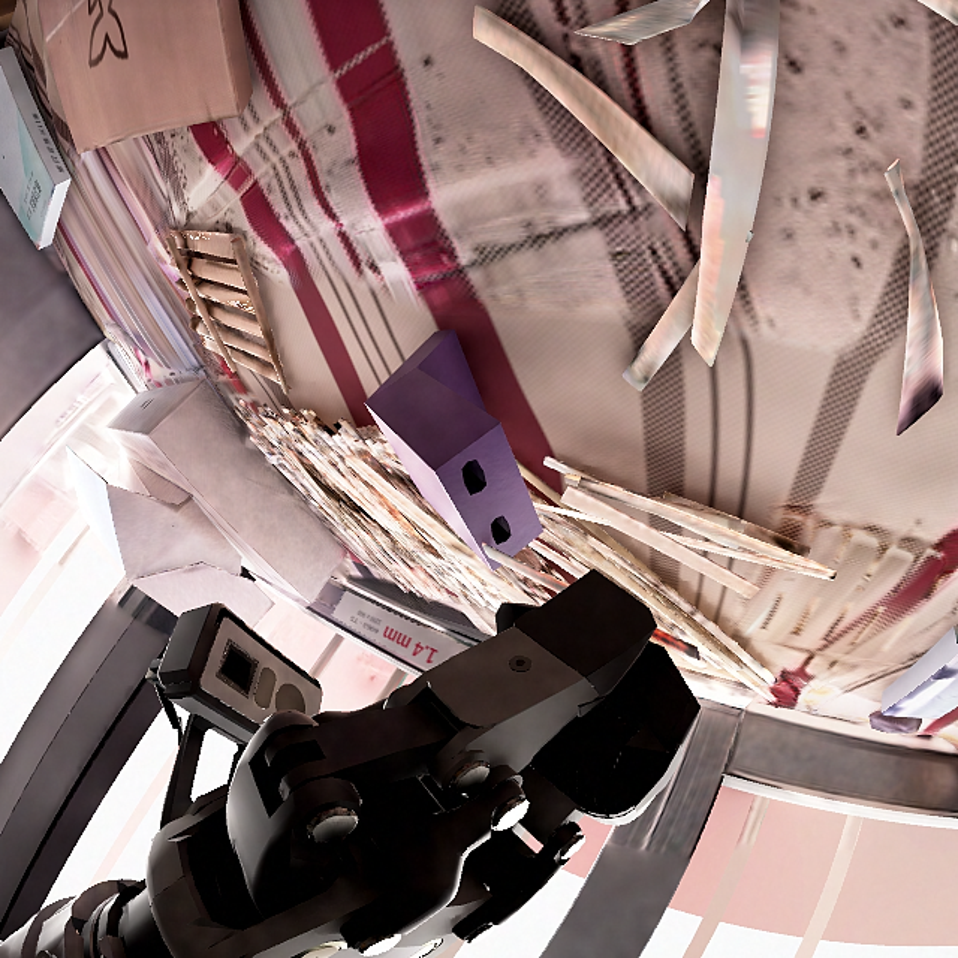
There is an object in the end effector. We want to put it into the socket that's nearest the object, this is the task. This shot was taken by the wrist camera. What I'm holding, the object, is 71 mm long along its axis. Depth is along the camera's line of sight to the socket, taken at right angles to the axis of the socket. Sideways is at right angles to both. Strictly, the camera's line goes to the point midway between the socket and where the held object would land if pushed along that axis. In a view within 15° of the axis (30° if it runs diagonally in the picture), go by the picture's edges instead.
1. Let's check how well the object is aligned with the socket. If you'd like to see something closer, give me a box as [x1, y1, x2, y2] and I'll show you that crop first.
[430, 500, 580, 650]
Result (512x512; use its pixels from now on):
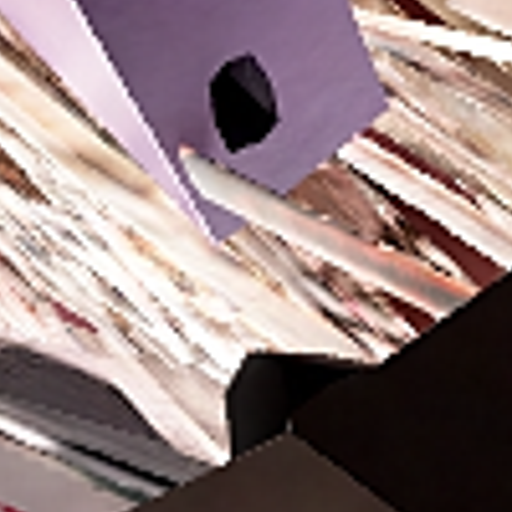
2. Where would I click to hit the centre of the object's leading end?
(194, 171)
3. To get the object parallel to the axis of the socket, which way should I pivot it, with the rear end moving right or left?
Left
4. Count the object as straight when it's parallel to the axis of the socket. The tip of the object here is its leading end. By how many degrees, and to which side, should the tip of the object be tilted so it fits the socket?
14° to the right
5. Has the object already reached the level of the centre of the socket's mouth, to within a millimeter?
Yes
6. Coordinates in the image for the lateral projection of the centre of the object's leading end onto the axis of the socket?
(248, 108)
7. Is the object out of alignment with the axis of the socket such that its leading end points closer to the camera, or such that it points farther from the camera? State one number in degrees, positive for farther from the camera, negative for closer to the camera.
5
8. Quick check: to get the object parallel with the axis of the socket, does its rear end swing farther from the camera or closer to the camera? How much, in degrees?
Farther, 5°
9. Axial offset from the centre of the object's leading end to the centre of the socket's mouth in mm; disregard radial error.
0.8 mm
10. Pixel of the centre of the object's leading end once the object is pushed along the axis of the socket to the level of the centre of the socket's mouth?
(189, 166)
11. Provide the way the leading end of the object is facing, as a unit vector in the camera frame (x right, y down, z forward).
[-0.64, -0.23, 0.74]
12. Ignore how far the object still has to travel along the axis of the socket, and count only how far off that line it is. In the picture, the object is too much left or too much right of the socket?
Too much left
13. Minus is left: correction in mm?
7.3 mm
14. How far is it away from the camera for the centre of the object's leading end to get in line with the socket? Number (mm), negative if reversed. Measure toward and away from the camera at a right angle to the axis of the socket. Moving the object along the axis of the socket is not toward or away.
-0.9
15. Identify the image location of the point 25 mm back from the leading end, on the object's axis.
(399, 275)
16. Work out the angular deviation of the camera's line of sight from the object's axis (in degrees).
47°
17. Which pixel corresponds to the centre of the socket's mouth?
(243, 103)
